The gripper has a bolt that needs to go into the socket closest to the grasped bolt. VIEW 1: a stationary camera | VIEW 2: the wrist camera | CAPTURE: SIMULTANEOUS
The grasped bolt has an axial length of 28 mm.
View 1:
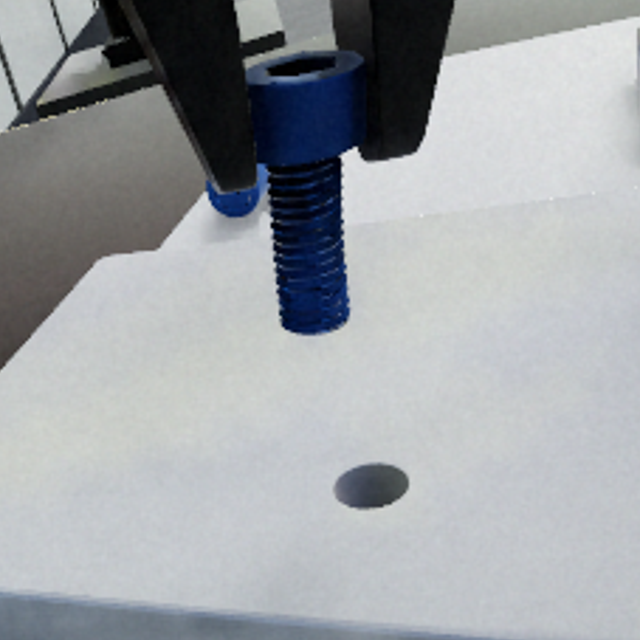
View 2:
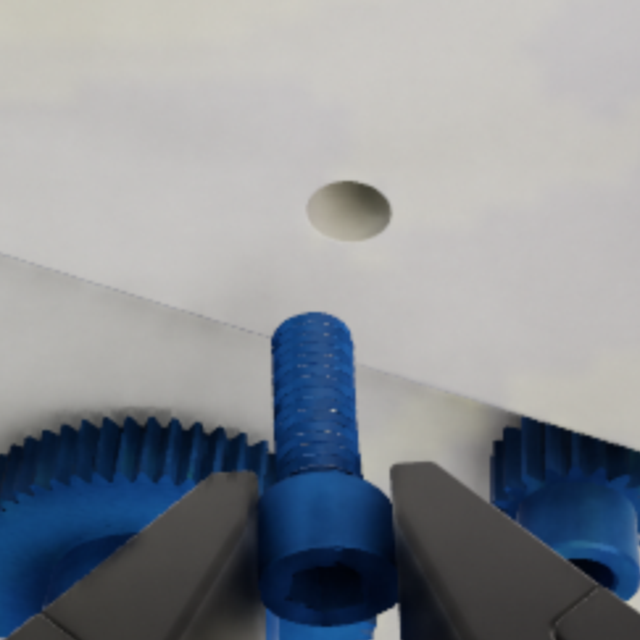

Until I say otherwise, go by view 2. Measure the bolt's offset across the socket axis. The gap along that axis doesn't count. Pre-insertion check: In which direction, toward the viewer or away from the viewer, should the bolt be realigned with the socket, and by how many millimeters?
Away from the viewer, 4 mm
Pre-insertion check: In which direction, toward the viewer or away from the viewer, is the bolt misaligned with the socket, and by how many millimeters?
Toward the viewer, 4 mm
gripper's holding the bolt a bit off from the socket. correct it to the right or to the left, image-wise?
to the right
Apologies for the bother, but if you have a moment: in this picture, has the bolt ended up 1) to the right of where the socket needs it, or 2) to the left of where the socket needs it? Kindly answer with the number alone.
2
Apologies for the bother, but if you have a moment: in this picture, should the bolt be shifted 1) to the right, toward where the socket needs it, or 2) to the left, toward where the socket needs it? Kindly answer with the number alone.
1
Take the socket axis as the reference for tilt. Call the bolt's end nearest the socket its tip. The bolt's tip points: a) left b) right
a
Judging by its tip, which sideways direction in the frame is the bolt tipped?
Left
